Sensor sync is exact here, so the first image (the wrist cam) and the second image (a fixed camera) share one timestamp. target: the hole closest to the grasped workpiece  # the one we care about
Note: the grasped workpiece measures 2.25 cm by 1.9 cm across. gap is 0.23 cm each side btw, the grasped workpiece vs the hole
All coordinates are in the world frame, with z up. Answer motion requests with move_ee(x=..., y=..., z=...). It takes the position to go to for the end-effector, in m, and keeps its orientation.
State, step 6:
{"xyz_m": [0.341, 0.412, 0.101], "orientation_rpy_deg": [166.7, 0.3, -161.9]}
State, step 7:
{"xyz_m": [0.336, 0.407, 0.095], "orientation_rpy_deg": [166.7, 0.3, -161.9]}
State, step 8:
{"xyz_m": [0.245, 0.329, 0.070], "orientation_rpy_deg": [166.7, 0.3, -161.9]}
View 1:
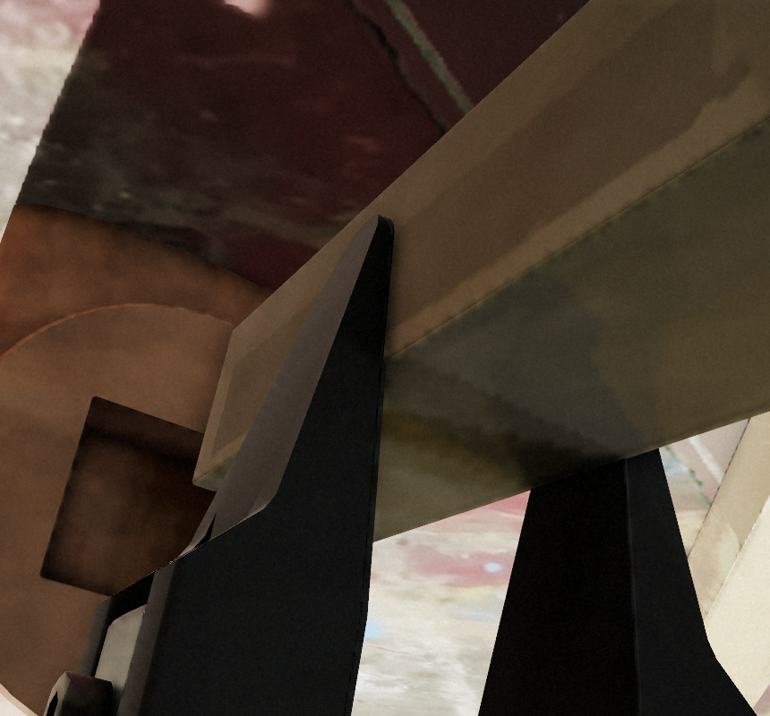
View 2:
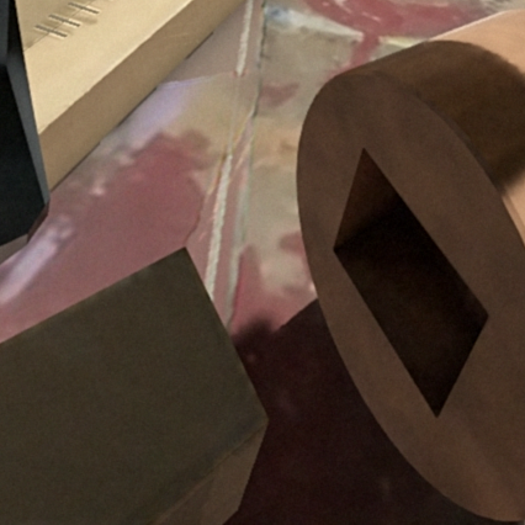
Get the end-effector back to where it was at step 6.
move_ee(x=0.341, y=0.412, z=0.101)
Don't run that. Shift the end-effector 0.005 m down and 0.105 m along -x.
move_ee(x=0.140, y=0.329, z=0.065)
